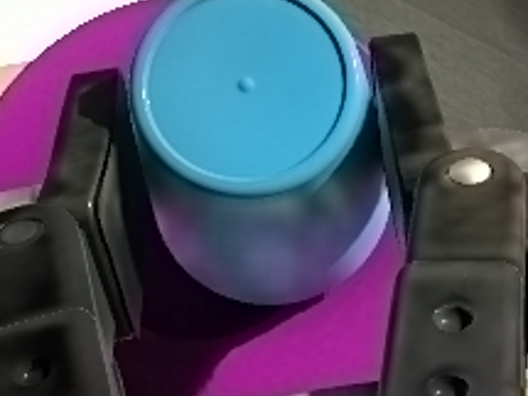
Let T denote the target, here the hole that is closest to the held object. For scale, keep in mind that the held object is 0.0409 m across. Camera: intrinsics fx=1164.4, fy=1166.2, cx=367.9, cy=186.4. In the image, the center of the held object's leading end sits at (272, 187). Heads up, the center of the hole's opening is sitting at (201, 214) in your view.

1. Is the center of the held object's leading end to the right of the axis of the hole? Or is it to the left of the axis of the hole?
right
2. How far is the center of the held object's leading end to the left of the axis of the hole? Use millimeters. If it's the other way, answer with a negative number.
-13.2
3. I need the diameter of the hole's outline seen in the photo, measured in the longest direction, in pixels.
253 px
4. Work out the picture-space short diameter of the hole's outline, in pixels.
240 px
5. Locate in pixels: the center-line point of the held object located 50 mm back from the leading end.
(247, 91)
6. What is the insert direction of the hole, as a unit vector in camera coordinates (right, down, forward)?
[-0.02, 0.27, 0.96]
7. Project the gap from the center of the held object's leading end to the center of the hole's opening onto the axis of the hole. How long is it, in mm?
3.3 mm
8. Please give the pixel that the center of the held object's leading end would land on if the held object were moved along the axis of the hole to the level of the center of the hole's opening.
(273, 192)
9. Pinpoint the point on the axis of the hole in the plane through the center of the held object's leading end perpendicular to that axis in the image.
(198, 209)
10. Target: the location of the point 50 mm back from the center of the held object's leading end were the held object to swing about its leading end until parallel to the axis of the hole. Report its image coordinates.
(250, 83)
